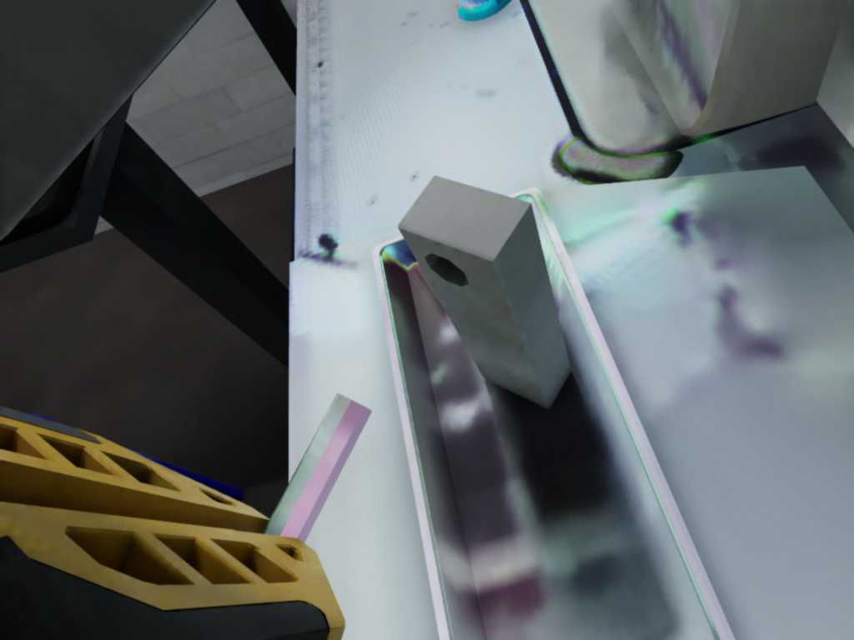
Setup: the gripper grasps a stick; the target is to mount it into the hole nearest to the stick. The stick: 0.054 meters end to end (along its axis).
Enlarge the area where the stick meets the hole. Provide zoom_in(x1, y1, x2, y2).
zoom_in(140, 200, 580, 640)
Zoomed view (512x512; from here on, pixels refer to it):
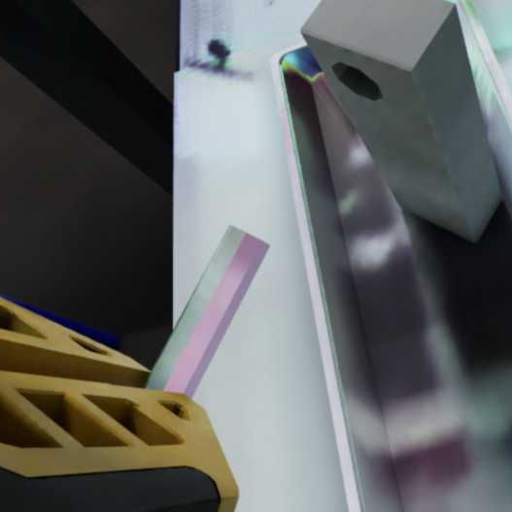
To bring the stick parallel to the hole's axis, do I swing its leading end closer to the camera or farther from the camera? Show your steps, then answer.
Leading end at [249, 234]
20 mm back along its center line: [192, 344]
If it were straight, that would be at [179, 337]
The difference has a component of 0.6 px farther from the camera
At about 0.62 px/mm, that's 0.6 / 0.62 = 1.0 mm
Its rear end leans asin(1.0 / 20) = 3° that way, so its leading end points closer to the camera
Answer: Farther
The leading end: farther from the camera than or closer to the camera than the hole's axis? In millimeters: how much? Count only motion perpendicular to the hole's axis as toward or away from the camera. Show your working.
Leading end at [249, 234], hole at [357, 81]
Gap along the axis ≈ 32.9 mm
Pushed straight in, it lands at [352, 85]
Its miss has a component of 5.8 px farther from the camera
Scale that way ≈ 1.94 px/mm
Offset = 5.8 / 1.94 = 3.0 mm
Answer: Farther, 3.0 mm
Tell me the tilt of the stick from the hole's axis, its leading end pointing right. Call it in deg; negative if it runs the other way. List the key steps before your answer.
Leading end at [249, 234]
20 mm back along its center line: [192, 344]
If it were straight, that would be at [179, 337]
The difference has a component of 14.5 px right
At about 6.12 px/mm, that's 14.5 / 6.12 = 2.4 mm
Its rear end leans asin(2.4 / 20) = 7° that way, so its leading end points left
Answer: -7
